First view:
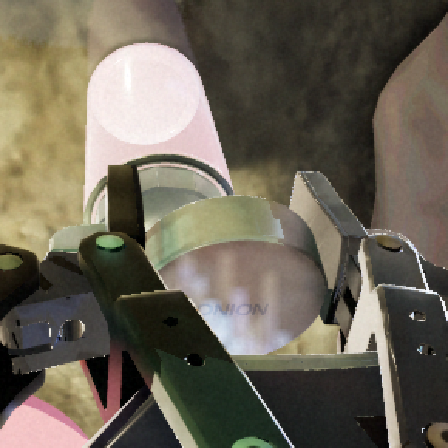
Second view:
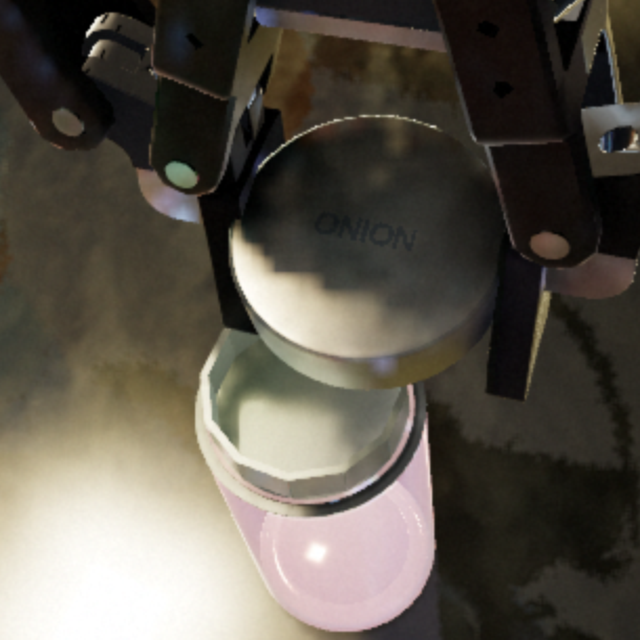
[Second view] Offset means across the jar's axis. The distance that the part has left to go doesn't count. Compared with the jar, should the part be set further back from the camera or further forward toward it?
Further forward
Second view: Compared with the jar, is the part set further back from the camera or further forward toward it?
Further back
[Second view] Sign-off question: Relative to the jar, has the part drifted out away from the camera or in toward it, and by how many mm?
Out away from the camera, 7 mm
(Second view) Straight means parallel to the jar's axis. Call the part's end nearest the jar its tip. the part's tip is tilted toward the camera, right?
no
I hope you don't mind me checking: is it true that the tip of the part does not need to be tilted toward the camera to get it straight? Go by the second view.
No
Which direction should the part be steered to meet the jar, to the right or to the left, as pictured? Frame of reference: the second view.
It should be steered to the left.
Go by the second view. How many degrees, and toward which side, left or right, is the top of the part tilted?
2 degrees, left
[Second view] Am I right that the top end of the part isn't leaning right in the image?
Yes
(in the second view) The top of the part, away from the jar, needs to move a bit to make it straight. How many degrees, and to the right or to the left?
2° to the right
